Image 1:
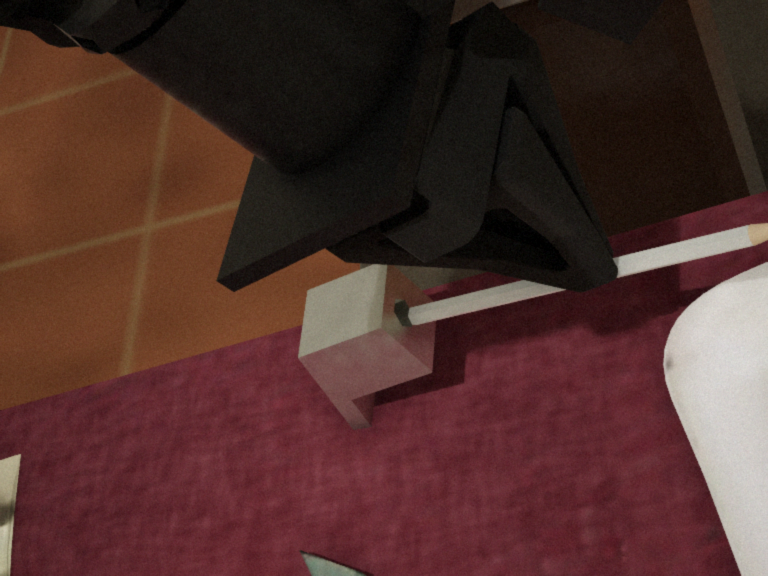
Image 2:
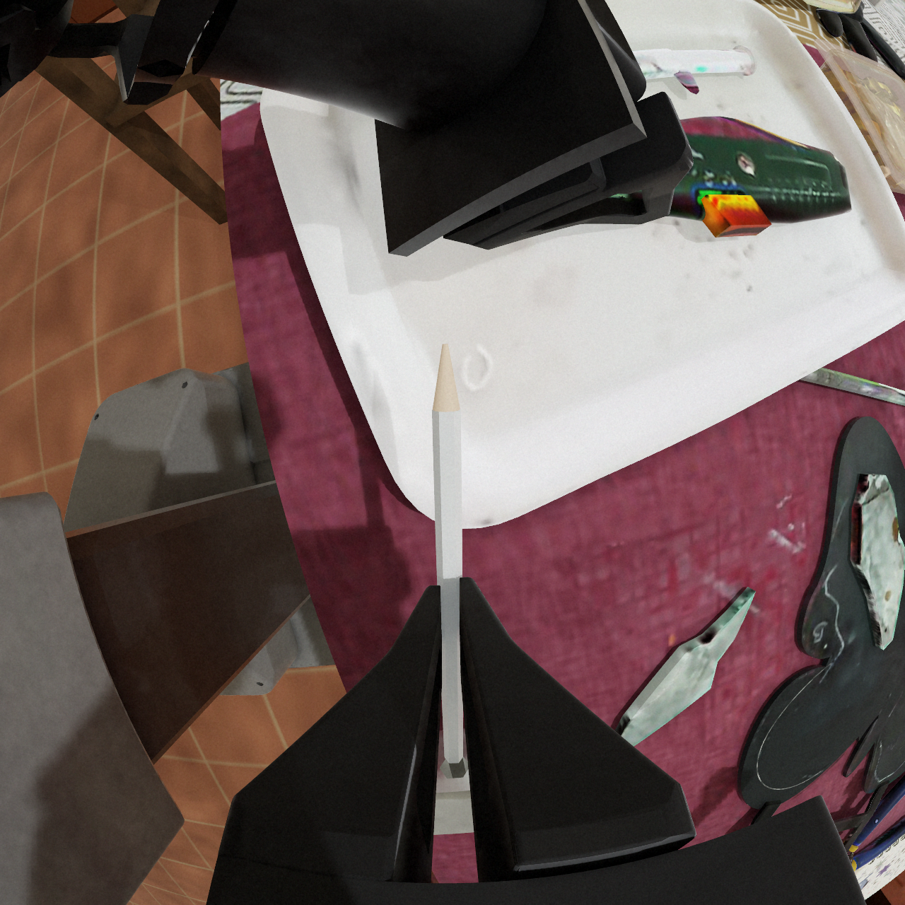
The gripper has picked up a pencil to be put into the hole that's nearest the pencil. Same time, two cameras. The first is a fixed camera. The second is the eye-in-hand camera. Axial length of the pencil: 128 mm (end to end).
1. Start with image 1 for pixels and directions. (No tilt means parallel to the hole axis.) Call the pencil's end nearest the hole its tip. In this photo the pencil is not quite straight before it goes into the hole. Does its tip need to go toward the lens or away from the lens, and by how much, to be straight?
Toward the lens, 4°

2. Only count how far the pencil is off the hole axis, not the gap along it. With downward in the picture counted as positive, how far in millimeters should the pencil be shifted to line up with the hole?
-2.1 mm

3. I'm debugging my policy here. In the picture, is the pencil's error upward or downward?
Downward

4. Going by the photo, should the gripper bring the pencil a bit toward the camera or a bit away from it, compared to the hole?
A bit toward the camera, 2.4 mm.

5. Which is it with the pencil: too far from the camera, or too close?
Too far from the camera, 2.4 mm.

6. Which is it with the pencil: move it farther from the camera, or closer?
Move it closer to the camera, 2.4 mm.

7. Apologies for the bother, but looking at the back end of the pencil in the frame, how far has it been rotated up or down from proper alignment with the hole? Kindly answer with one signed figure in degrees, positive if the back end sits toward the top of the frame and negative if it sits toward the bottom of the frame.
-5°

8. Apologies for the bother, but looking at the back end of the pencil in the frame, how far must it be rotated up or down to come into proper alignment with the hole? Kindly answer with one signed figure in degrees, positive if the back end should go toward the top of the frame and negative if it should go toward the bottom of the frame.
+5°

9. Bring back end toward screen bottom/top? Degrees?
Toward screen top, 5°
